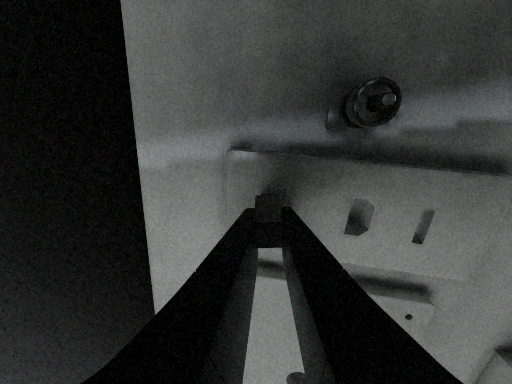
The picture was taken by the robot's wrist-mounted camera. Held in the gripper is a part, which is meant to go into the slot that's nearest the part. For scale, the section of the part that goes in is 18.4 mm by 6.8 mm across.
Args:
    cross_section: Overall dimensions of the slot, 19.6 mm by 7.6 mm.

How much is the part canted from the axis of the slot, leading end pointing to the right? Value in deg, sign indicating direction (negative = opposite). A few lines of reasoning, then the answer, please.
Leading end at (269,212)
20 mm back along its center line: (268,228)
If it were straight, that would be at (265,233)
The difference has a component of 2.9 px to the right
At about 2.68 px/mm, that's 2.9 / 2.68 = 1.1 mm
Its back end leans asin(1.1 / 20) = 3° that way, so its leading end points to the left
=> -3
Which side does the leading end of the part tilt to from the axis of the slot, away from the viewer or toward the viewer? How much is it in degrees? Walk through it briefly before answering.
If it were straight, the part would be seen about 24° from end-on
It's seen about 18° from end-on
Its back end leans 24 - 18 = 6° toward the viewer, so its leading end points away from the viewer
=> Away, 6°
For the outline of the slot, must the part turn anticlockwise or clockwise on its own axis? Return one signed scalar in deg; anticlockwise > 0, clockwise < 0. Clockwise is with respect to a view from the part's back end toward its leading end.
-9
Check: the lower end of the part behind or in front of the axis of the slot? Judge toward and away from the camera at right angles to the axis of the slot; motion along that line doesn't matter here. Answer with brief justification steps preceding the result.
Leading end at (269,212), slot at (277,207)
Gap along the axis ≈ 1.2 mm
Pushed straight in, it lands at (269,211)
Its miss has a component of 5.1 px away from the viewer
Scale that way ≈ 1.95 px/mm
Offset = 5.1 / 1.95 = 2.6 mm
=> Behind
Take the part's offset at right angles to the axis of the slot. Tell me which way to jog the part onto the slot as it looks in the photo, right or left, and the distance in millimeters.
Right, 3.3 millimeters
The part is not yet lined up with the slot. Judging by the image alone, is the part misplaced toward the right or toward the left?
Toward the left
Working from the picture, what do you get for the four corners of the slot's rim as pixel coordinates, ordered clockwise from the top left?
(271,186), (287,188), (282,226), (267,224)
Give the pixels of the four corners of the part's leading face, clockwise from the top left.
(260,193), (275,192), (277,230), (263,230)
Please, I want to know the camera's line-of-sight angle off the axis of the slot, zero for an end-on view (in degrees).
22°
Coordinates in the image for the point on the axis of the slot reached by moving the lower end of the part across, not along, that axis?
(276,208)
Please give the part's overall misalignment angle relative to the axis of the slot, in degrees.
7°
